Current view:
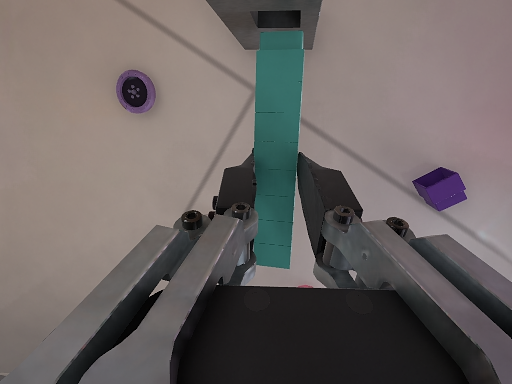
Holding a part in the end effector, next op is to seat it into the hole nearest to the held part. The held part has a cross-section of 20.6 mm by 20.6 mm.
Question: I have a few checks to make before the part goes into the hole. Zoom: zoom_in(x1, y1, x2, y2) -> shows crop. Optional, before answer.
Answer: zoom_in(160, 0, 400, 240)
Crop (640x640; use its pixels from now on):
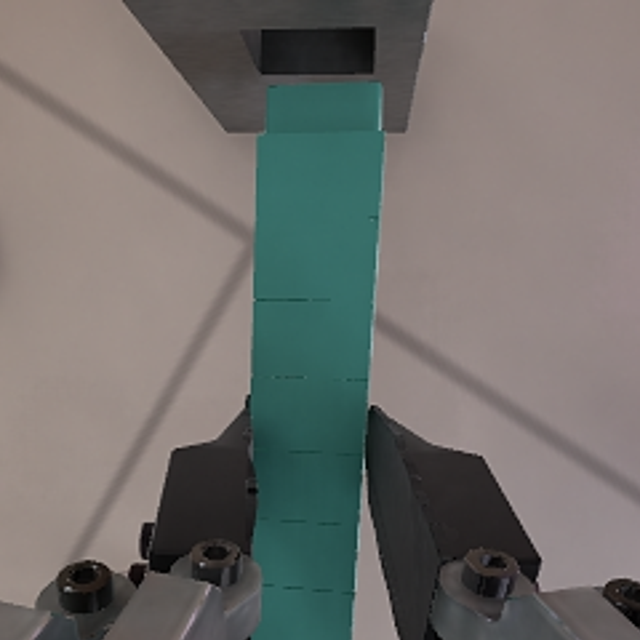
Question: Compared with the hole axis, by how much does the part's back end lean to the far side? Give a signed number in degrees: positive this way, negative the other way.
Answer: -3.1
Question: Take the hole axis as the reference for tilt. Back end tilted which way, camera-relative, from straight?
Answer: Toward the camera.
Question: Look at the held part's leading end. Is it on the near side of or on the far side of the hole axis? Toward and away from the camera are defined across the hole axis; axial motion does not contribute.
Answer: Near side
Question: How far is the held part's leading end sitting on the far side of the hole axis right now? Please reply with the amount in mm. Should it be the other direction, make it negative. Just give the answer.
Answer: -8.9
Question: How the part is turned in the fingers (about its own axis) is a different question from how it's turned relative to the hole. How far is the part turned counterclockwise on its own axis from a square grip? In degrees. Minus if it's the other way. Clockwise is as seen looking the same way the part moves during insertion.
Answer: 10.5
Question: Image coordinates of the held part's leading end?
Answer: (327, 102)
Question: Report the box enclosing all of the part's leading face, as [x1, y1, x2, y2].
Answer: [265, 79, 382, 122]
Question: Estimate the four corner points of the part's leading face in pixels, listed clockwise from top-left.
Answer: (265, 84), (382, 79), (382, 119), (282, 122)
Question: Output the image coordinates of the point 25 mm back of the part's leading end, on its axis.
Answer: (320, 256)
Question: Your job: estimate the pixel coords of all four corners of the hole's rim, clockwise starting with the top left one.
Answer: (238, 30), (375, 27), (374, 74), (259, 75)
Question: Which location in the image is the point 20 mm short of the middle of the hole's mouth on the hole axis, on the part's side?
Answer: (305, 175)
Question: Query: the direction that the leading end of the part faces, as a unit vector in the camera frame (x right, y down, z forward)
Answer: [0.03, -0.97, -0.24]
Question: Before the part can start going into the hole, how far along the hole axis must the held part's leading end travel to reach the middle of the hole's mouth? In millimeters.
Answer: 10.1 mm
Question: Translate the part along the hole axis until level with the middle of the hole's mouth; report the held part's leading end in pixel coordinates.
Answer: (331, 34)
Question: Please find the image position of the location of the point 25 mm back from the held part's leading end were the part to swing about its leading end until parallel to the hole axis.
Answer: (318, 257)
